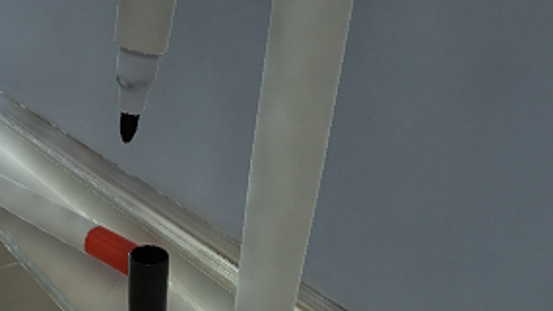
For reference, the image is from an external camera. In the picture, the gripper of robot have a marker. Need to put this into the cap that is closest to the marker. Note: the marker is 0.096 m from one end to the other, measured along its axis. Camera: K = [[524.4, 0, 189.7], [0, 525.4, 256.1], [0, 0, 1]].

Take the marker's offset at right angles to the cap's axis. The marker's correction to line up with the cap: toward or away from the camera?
Away
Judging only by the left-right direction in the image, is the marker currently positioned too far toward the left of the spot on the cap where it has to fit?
Yes
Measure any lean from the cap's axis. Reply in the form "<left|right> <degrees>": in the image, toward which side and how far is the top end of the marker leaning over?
right 10
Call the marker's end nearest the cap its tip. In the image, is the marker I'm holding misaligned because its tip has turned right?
No
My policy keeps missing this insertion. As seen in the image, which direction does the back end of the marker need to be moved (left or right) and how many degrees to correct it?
Left, 10 degrees
